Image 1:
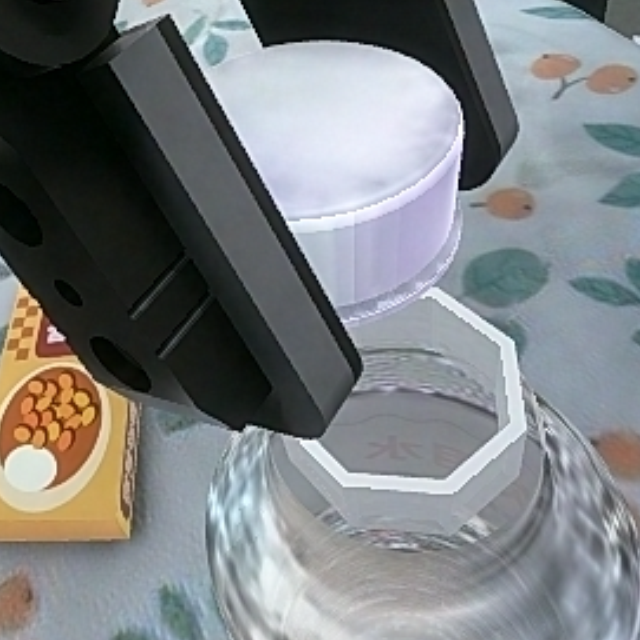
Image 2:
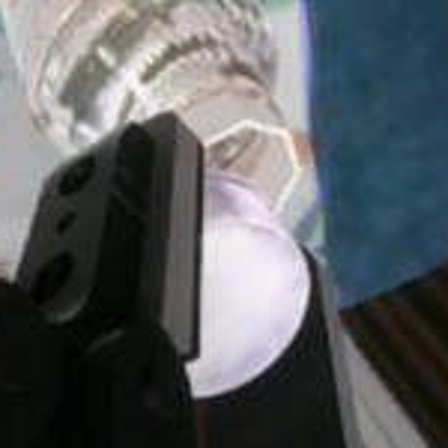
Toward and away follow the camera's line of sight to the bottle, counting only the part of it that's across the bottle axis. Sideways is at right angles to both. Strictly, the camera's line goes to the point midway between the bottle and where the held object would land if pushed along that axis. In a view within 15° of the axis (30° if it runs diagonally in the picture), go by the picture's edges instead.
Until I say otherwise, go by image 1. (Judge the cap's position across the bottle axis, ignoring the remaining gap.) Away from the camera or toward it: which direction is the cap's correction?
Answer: Toward the camera.
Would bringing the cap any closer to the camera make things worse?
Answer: No
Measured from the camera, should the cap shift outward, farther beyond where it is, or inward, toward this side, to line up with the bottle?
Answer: Inward
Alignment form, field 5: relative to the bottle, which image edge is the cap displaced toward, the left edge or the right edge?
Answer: Left edge
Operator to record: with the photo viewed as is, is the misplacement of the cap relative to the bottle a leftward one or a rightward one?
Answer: Leftward
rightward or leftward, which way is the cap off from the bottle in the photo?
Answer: leftward
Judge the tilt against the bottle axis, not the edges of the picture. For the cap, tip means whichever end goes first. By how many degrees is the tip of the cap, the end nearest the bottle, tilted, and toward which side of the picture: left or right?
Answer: 4° to the left
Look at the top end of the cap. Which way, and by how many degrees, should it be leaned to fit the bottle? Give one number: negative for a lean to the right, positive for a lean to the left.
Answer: +4°
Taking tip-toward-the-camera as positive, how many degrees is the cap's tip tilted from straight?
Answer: 5 degrees
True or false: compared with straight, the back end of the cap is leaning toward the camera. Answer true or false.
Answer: false
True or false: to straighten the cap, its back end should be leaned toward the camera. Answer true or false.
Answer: true
